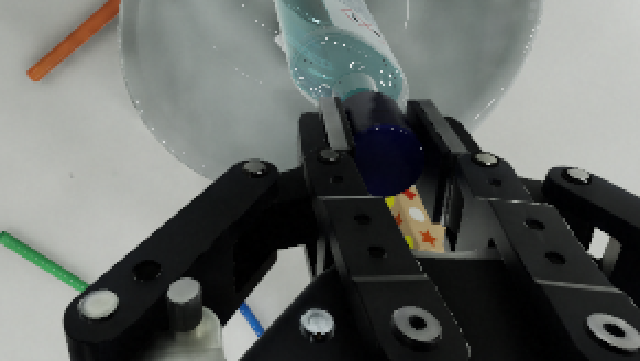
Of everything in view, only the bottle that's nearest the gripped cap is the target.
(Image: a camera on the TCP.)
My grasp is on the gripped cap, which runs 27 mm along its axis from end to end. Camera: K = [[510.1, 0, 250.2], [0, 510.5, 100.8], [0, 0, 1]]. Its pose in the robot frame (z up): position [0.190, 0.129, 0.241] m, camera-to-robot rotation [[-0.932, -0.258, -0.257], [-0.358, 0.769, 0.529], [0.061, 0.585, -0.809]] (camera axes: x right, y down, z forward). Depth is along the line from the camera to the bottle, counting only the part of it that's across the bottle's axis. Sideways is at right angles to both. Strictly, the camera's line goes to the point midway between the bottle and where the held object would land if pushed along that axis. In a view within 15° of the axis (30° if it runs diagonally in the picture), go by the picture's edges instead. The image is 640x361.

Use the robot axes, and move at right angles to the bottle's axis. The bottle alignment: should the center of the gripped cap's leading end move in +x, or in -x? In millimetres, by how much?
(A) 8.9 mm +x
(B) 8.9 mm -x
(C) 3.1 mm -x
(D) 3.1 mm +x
D
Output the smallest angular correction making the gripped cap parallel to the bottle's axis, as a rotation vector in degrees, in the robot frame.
[-9, -9, 0]
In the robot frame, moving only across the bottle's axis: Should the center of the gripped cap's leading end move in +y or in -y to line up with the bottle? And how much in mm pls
-y, 3.2 mm
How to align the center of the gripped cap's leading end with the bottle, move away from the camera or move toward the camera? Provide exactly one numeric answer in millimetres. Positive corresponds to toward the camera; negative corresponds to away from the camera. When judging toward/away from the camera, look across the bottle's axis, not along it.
4.4
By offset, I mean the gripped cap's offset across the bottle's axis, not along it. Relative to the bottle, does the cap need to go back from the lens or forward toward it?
Forward toward the lens, 4.4 mm.
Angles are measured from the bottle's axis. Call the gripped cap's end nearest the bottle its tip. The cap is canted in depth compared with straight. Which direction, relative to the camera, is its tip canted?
Away from the camera
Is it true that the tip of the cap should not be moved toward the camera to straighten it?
No
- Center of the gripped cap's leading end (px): [366, 123]
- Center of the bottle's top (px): [354, 90]
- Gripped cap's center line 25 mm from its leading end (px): [382, 161]
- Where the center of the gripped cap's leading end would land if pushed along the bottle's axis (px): [357, 99]
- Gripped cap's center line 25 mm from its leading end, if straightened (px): [387, 175]
